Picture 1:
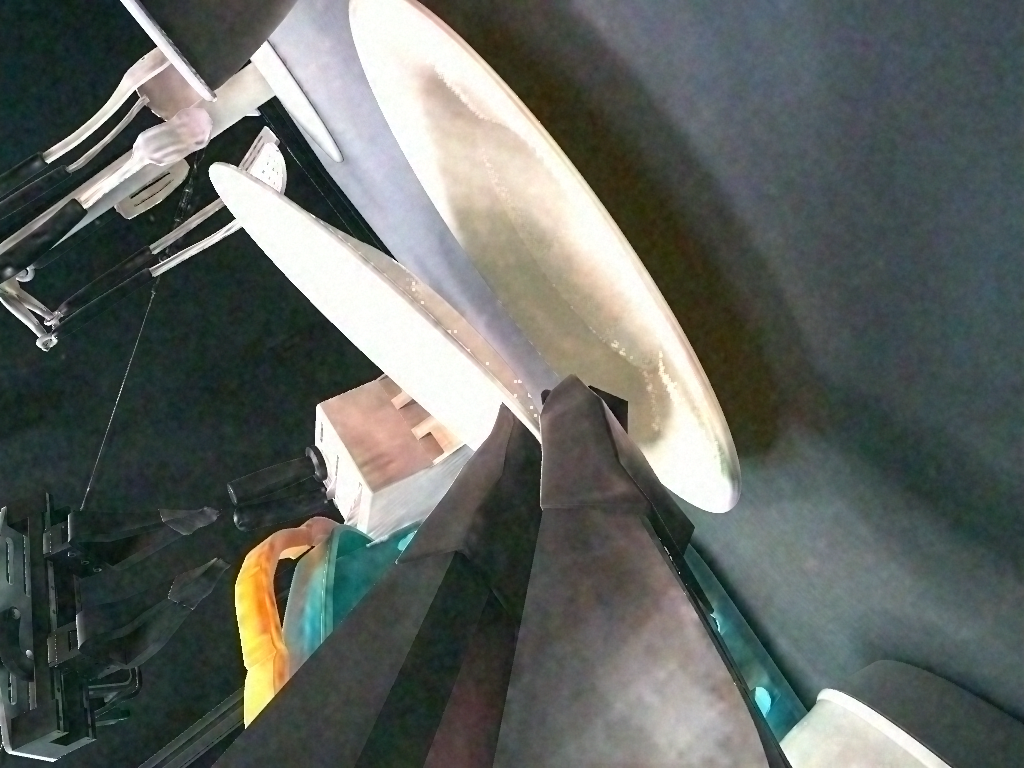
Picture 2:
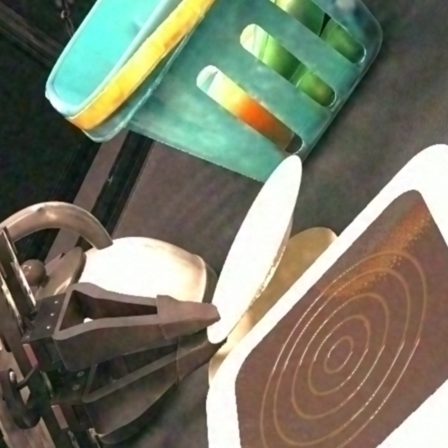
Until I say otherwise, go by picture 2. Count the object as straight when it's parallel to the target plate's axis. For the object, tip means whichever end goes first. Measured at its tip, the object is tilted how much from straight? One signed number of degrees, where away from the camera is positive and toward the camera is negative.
-9°
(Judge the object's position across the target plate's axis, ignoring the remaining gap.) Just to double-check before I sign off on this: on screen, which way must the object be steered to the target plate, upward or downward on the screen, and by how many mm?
Downward, 22.1 mm
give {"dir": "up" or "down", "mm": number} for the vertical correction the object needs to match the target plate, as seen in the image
{"dir": "down", "mm": 22.1}
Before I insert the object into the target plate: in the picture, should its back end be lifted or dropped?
Lifted
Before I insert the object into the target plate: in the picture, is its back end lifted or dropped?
Dropped
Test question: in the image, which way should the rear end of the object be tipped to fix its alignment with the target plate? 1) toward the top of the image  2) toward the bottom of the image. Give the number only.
1
